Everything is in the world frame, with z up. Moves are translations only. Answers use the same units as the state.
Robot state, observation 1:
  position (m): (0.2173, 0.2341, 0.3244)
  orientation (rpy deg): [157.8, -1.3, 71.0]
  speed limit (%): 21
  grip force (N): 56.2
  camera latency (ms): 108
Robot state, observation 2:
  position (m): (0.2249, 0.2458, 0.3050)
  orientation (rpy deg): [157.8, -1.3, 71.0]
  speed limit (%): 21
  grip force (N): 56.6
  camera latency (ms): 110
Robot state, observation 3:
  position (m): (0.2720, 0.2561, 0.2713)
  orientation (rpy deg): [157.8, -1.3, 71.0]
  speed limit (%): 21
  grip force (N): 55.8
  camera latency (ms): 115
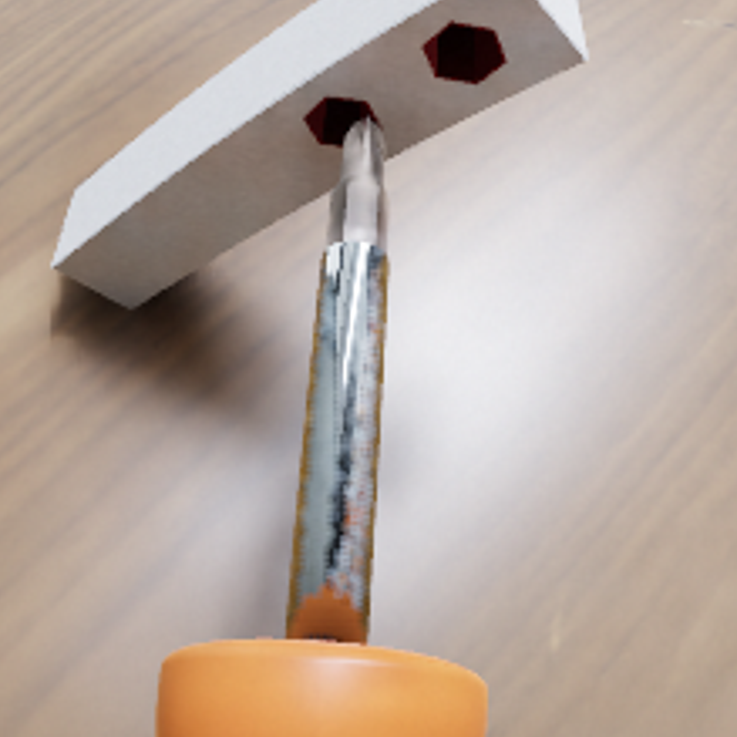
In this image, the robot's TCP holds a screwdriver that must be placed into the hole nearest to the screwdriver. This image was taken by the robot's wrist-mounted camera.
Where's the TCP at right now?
(0.2720, 0.2561, 0.2713)
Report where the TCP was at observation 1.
(0.2173, 0.2341, 0.3244)
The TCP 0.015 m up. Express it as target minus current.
(0.0000, 0.0000, 0.0150)
